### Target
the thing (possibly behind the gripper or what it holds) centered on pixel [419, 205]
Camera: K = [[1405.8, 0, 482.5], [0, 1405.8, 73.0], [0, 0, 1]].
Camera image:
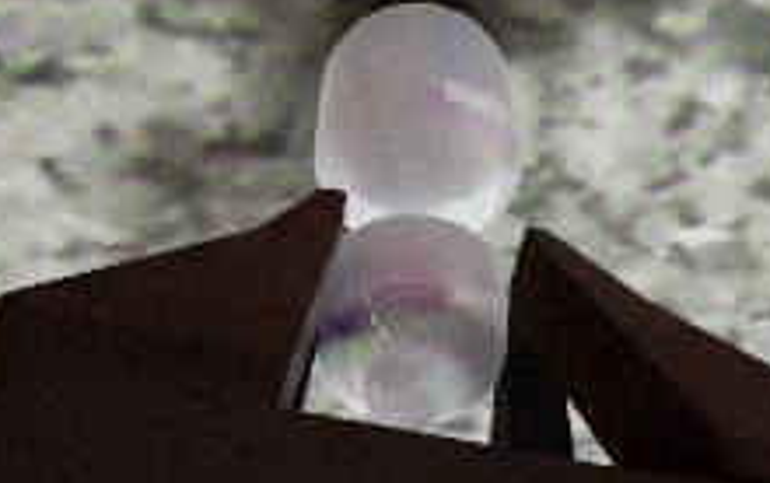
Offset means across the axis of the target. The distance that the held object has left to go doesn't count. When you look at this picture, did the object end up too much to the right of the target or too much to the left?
left
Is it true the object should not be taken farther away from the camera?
No
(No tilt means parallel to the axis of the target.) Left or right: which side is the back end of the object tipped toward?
Left
